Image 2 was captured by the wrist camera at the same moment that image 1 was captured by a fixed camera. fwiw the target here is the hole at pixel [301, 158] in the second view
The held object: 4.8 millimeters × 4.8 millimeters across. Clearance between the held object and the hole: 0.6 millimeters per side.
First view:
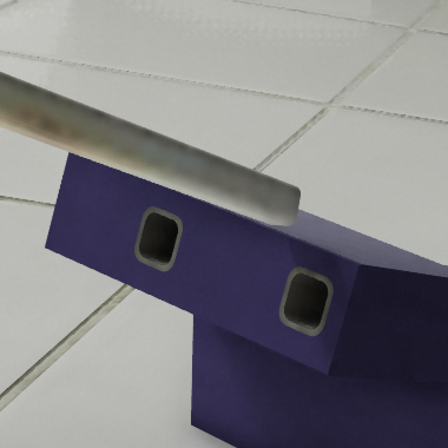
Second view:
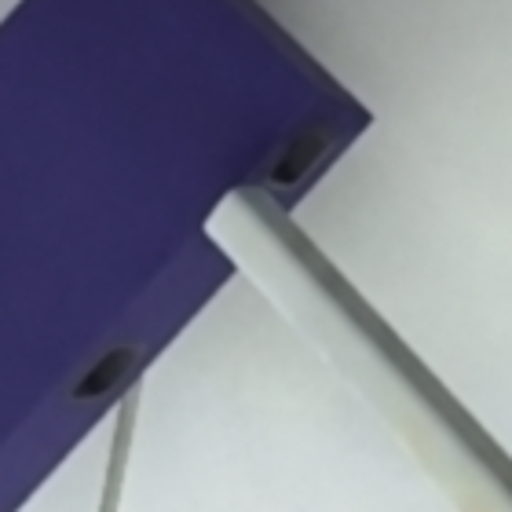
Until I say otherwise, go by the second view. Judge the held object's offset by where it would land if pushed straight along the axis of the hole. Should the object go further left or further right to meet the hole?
right

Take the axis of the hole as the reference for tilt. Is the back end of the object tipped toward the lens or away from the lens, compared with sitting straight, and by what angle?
Toward the lens, 6.6°

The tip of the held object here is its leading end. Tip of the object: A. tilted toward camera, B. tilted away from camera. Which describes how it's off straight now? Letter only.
B

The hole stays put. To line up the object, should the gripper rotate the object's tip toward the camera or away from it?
Rotate the tip 6.6° toward the camera.

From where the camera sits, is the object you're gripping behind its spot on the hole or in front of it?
In front

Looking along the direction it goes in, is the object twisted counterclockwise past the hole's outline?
Yes.

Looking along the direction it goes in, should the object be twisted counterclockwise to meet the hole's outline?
No.
